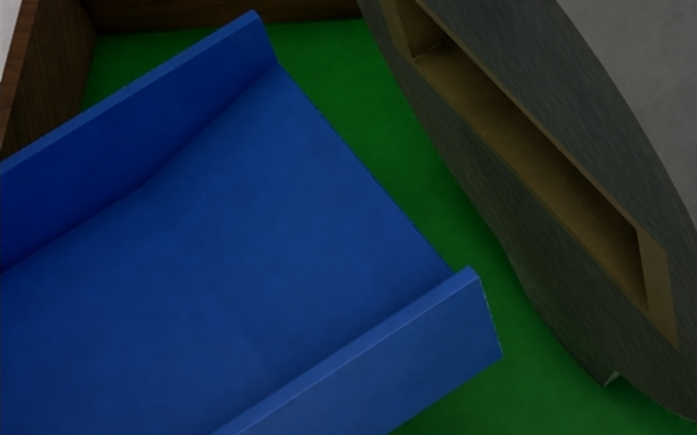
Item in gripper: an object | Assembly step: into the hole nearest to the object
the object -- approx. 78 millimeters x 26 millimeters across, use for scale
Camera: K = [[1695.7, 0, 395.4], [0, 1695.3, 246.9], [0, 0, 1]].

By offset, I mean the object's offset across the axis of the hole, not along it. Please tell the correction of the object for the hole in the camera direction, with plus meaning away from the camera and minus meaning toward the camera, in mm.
+9.2 mm

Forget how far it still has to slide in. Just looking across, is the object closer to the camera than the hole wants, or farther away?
closer

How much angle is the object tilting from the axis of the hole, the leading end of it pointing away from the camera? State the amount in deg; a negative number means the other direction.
0

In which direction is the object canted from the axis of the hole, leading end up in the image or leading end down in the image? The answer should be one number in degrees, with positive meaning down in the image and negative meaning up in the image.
1

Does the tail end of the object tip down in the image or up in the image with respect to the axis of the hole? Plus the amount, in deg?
1° up

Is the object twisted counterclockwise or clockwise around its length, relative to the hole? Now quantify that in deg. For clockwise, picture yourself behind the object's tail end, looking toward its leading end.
1° counterclockwise

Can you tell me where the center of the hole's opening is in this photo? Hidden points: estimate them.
(512, 135)

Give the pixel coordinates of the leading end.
(373, 175)

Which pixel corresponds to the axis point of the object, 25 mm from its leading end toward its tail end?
(257, 249)

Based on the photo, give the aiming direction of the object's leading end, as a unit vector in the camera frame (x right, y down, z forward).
[0.83, -0.54, 0.16]

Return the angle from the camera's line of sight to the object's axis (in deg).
80

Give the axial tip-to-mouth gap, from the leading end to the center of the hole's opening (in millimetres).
28.1

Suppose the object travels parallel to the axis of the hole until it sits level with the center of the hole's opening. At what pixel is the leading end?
(499, 92)

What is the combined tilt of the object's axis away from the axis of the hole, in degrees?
1
